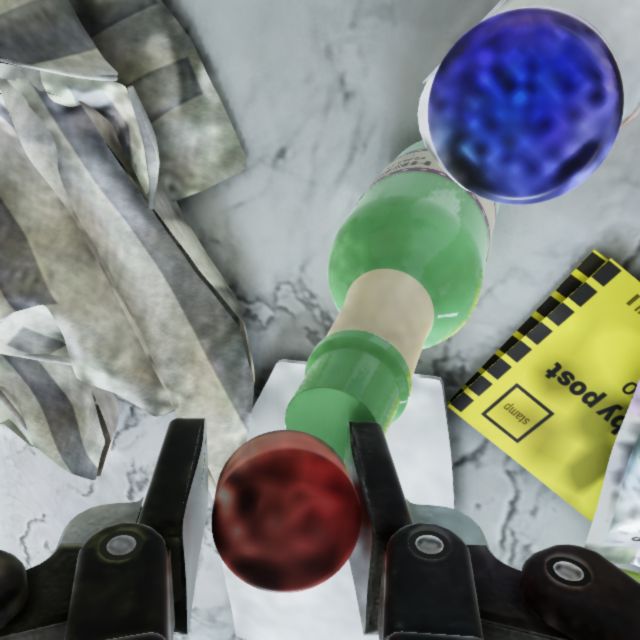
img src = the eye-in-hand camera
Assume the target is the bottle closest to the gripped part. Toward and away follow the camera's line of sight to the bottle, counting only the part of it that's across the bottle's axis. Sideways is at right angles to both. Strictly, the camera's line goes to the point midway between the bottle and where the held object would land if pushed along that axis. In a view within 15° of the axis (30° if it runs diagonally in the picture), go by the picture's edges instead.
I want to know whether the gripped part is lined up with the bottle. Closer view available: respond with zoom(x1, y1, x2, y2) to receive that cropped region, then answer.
zoom(100, 270, 470, 640)
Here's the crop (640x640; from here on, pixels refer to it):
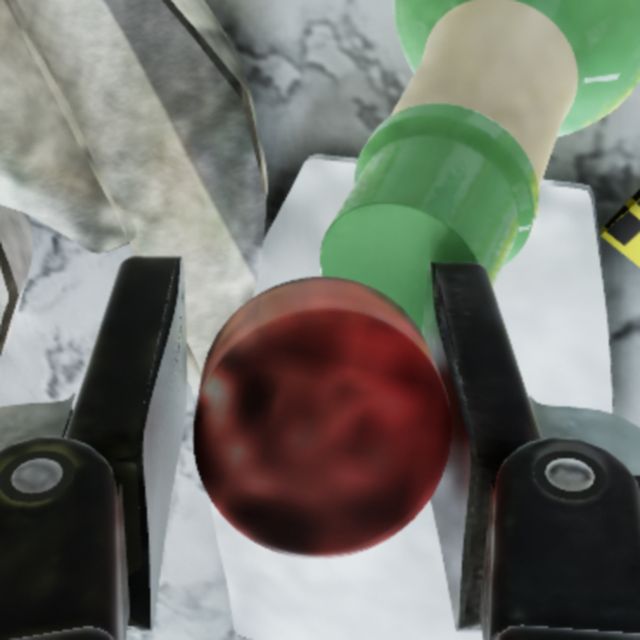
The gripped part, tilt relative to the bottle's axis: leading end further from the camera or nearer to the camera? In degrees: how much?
30° further
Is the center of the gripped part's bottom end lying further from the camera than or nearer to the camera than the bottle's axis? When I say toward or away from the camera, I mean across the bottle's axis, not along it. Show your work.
Leading end at (318, 390), bottle at (400, 278)
Gap along the axis ≈ 25.1 mm
Pushed straight on, it lands at (396, 256)
Its miss has a component of 16.6 px nearer to the camera
Scale that way ≈ 6.41 px/mm
Offset = 16.6 / 6.41 = 2.6 mm
Answer: nearer
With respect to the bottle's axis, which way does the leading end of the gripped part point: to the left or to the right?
left
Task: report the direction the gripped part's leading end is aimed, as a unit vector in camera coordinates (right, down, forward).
[-0.11, -0.12, 0.99]
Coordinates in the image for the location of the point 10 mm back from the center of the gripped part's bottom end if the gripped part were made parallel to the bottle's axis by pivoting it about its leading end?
(280, 457)
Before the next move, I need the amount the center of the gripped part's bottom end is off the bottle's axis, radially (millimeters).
3.1
